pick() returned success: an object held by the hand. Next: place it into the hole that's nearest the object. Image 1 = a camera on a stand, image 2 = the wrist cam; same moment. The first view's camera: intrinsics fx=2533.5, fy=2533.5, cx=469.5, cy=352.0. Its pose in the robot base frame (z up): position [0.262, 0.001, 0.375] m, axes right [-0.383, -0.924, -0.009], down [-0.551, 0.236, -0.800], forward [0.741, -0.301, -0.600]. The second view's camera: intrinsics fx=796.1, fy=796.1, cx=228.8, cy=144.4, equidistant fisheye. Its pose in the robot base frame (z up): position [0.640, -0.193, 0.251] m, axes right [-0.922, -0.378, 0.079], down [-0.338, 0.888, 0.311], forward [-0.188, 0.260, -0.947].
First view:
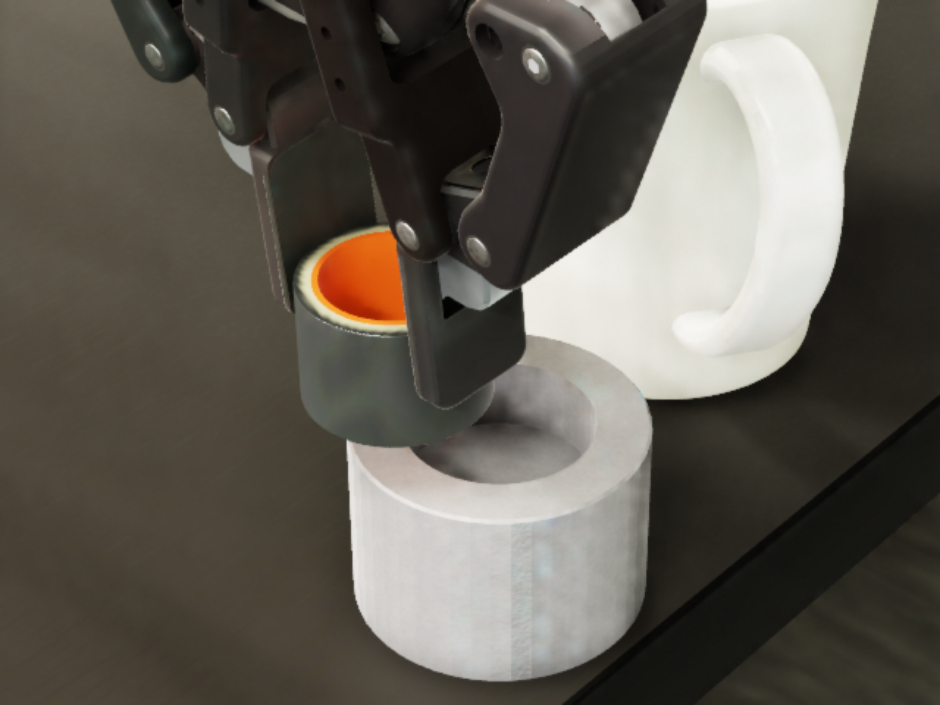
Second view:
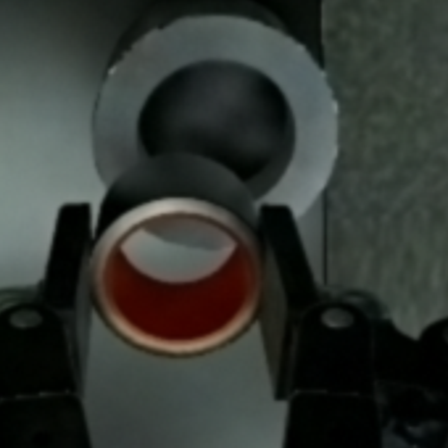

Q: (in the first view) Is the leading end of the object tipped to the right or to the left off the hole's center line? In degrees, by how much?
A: 0 degrees
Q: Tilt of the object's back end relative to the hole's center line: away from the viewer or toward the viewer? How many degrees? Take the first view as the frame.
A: 0 degrees
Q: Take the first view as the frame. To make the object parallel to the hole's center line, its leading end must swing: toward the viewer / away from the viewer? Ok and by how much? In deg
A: 0 degrees
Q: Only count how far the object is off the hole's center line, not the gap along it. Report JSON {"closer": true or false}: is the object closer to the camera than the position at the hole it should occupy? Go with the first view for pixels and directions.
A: {"closer": true}
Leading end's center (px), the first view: [397, 387]
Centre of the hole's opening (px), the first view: [499, 421]
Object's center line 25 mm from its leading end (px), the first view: [393, 277]
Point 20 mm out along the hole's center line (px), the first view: [499, 337]
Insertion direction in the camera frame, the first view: [0.01, 0.80, 0.60]
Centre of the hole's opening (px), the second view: [216, 138]
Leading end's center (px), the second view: [177, 228]
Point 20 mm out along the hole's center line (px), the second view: [222, 167]
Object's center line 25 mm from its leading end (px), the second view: [179, 281]
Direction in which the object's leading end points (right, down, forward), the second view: [-0.07, -0.31, 0.95]
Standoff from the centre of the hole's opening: 12.3 mm
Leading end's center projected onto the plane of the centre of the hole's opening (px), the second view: [176, 207]
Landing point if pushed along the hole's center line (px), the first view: [399, 439]
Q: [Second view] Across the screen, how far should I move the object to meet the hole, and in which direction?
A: 11.1 mm to the right
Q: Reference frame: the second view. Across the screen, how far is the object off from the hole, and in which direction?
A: 11.1 mm to the left
